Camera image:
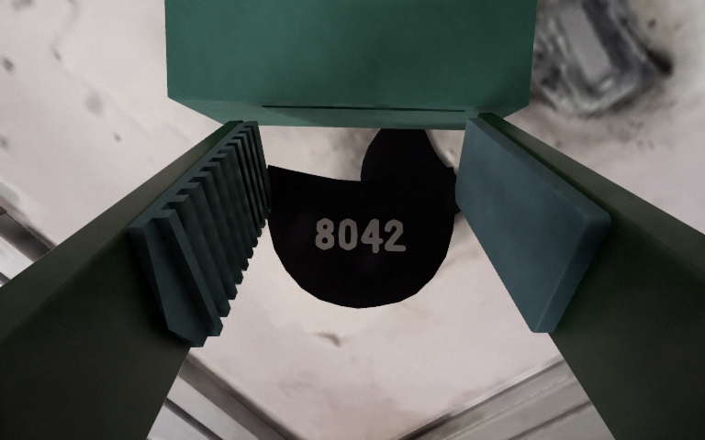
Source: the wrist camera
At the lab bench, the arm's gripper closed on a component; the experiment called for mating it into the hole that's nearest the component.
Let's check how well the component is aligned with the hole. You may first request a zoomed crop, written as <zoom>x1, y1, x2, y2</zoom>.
<zoom>220, 40, 550, 370</zoom>
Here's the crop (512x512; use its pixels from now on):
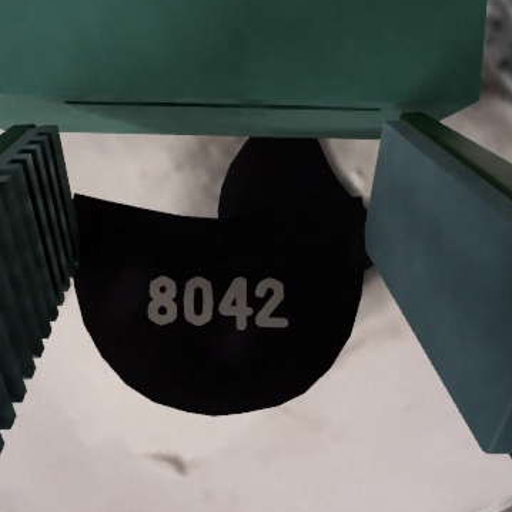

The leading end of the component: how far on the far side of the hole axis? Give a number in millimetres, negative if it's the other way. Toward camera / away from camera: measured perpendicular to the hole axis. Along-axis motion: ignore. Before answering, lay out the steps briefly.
Leading end at [217, 192], hole at [221, 105]
Gap along the axis ≈ 14.4 mm
Pushed straight in, it lands at [220, 112]
Its miss has a component of 6.5 px away from the camera
Scale that way ≈ 1.5 px/mm
Offset = 6.5 / 1.5 = 4.3 mm
Answer: +4.3

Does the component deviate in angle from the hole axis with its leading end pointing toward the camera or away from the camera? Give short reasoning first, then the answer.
If it were straight, the component would be seen about 85° from end-on
It's seen about 76° from end-on
Its rear end leans 85 - 76 = 9° toward the camera, so its leading end points away from the camera
Answer: Away

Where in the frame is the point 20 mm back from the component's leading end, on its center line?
[214, 302]

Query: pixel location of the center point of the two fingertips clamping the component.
[218, 190]

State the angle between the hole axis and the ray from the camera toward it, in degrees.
75°

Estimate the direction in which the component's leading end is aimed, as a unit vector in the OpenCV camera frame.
[0.03, -1.00, 0.07]

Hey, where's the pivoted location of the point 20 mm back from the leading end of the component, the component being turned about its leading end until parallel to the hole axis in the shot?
[214, 300]

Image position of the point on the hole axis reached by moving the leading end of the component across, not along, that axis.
[219, 190]
